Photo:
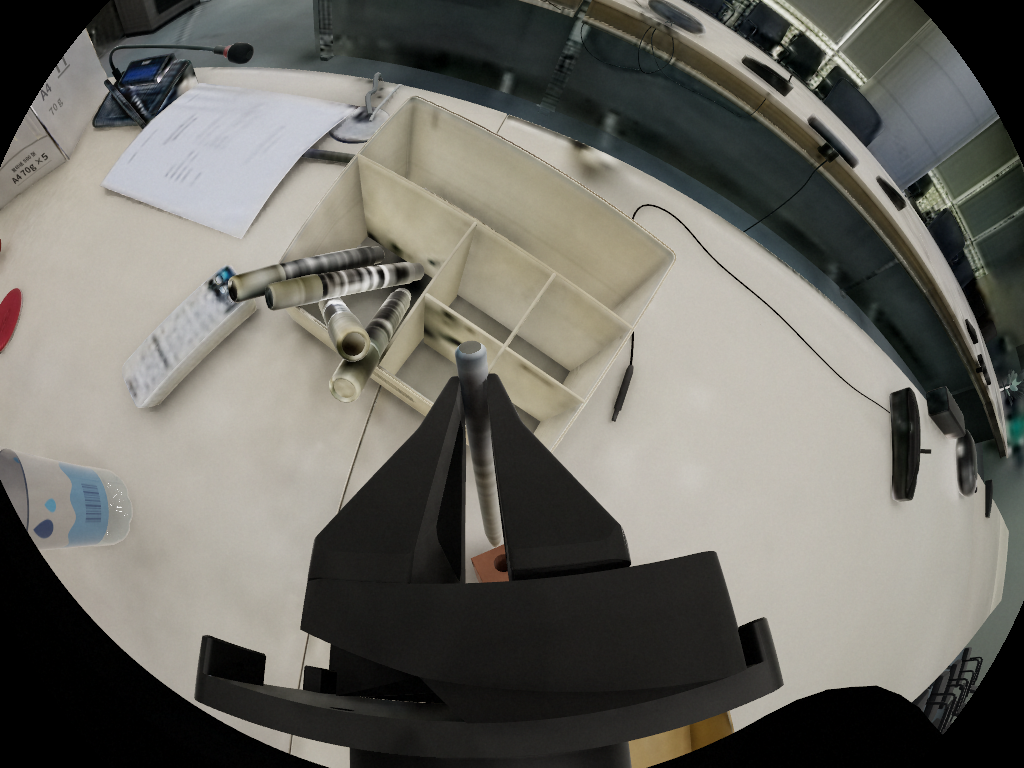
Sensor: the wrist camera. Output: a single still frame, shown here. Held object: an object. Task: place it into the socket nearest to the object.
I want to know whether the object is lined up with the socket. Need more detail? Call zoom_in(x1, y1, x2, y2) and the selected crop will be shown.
zoom_in(460, 490, 560, 590)
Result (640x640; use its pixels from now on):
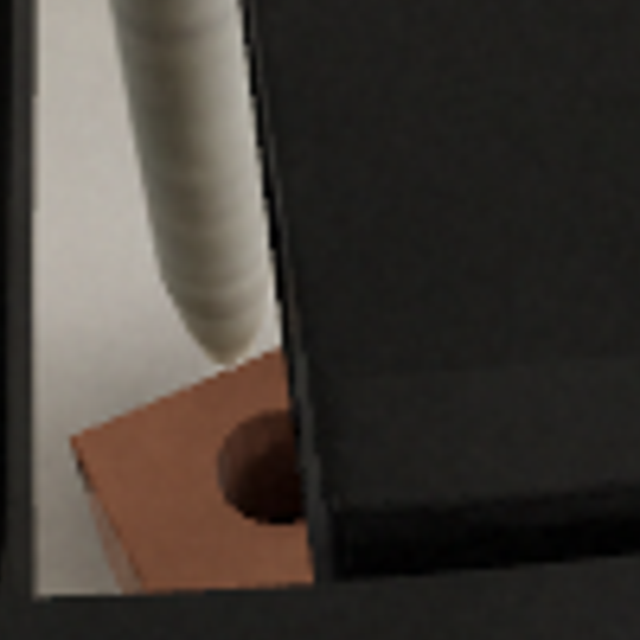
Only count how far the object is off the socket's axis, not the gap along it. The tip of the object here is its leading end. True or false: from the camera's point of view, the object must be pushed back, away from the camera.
True
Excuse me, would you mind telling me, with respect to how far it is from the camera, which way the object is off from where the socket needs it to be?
Too near the camera
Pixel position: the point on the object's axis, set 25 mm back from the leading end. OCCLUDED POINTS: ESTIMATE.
x=208, y=210
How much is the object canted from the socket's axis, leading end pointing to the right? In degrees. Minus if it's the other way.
0
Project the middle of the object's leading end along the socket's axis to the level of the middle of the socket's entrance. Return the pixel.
x=250, y=487
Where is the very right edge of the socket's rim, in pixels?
x=342, y=459
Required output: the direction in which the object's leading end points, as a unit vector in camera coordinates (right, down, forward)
[0.02, 0.75, 0.66]
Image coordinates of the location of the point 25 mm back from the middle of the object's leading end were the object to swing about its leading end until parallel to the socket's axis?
x=207, y=211
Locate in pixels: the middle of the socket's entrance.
x=279, y=467
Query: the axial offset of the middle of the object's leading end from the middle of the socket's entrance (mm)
36.5
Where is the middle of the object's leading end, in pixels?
x=227, y=340
